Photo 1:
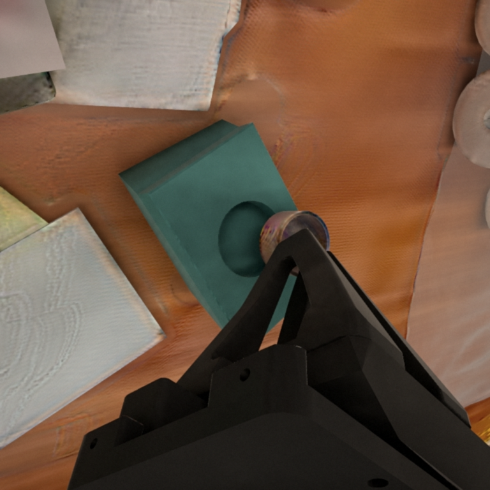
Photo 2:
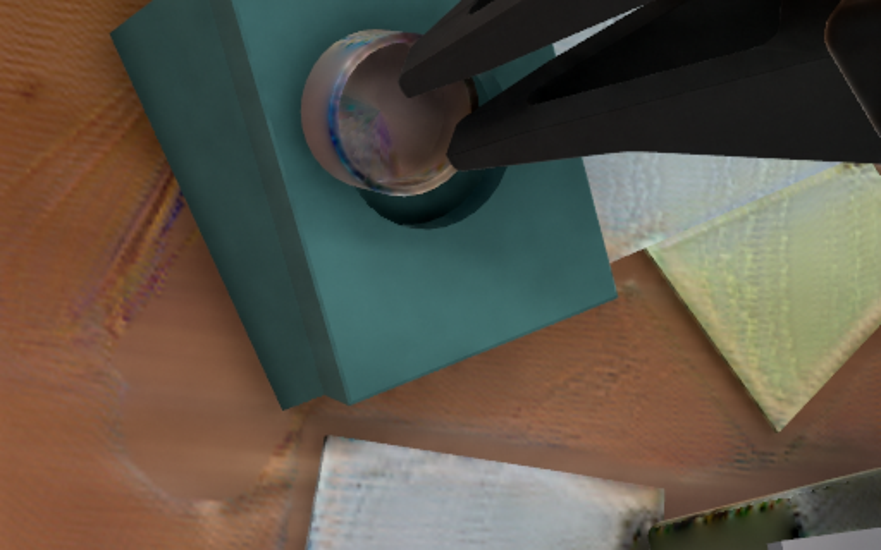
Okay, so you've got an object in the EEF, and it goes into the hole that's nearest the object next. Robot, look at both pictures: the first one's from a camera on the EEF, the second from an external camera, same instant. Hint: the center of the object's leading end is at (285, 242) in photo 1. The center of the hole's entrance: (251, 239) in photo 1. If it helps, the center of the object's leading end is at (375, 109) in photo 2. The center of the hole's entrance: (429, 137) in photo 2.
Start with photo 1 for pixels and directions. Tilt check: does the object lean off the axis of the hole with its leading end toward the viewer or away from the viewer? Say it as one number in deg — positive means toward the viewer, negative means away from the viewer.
0
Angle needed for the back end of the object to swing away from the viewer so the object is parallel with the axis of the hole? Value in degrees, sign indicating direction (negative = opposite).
0
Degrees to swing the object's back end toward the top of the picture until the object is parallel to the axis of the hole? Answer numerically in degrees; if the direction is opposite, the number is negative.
0
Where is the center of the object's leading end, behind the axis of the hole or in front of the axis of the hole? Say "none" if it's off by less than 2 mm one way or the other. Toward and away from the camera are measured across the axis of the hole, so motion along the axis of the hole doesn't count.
Behind
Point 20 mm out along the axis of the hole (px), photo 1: (279, 241)
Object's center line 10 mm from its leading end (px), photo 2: (399, 113)
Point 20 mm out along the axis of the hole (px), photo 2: (479, 146)
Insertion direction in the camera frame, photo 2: [-0.42, -0.13, 0.90]
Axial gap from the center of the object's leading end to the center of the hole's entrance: 6 mm
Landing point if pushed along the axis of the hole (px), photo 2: (362, 107)
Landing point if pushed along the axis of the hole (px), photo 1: (278, 242)
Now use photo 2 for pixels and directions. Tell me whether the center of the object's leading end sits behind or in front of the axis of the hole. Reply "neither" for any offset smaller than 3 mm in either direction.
In front
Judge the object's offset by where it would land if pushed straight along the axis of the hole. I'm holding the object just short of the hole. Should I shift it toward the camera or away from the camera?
I should shift it away from the camera.
